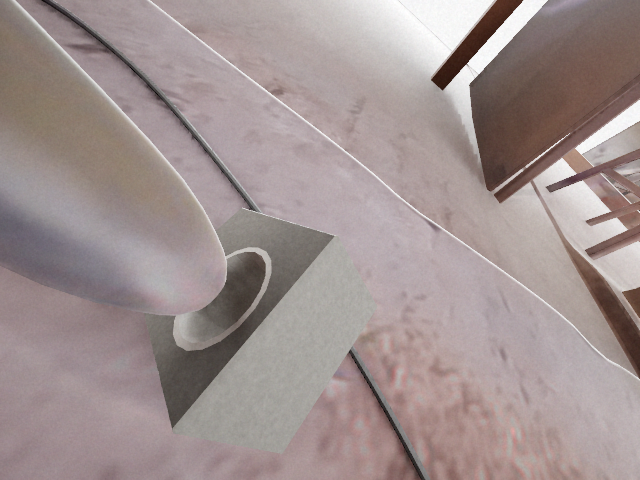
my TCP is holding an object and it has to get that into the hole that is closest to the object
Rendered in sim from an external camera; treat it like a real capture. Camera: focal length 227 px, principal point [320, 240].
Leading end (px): [208, 292]
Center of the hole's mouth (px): [222, 290]
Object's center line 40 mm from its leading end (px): [44, 163]
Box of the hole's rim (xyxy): [179, 251, 265, 342]
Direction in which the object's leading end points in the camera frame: [0.50, 0.70, 0.51]
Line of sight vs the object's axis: 68°
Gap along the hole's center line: 8.6 mm
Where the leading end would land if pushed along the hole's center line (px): [229, 307]

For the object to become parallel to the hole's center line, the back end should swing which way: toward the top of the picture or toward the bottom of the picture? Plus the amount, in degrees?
Down, 1°

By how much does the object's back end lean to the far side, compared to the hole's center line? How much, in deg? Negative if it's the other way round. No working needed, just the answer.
7

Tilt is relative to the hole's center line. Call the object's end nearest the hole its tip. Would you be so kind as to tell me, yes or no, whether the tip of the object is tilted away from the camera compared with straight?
No

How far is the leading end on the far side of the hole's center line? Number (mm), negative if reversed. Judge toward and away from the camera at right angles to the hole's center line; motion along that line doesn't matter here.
-9.3

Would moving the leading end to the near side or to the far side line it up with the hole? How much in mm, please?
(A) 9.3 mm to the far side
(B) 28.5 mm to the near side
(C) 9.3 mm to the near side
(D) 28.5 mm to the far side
A
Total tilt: 7°
